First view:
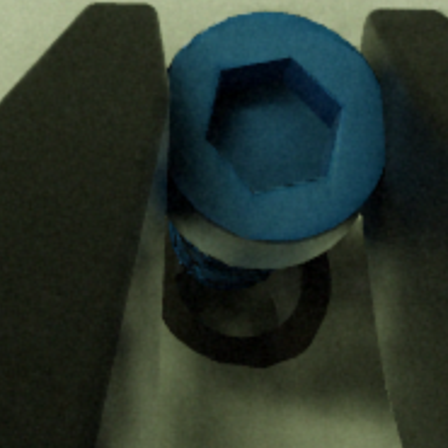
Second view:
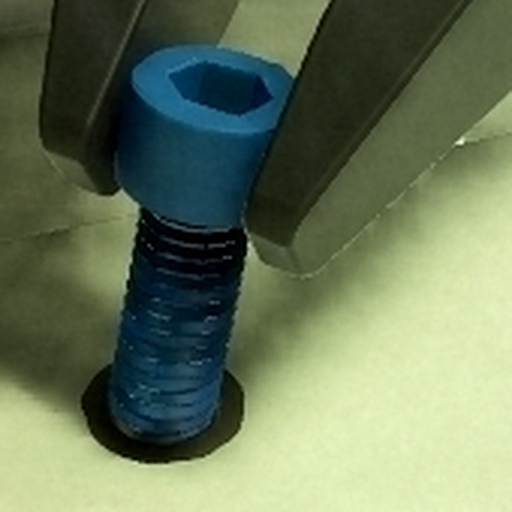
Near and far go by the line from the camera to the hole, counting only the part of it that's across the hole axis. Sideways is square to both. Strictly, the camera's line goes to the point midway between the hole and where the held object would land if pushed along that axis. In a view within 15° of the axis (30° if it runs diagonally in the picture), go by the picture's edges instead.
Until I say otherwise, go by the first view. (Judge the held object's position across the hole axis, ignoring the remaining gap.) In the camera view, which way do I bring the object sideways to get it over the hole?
To the right
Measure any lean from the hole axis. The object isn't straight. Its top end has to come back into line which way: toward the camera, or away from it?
away
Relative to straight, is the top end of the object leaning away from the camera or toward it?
It leans 10 degrees toward the camera.
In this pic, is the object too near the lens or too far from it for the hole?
Too far
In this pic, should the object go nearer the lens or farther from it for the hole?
Nearer
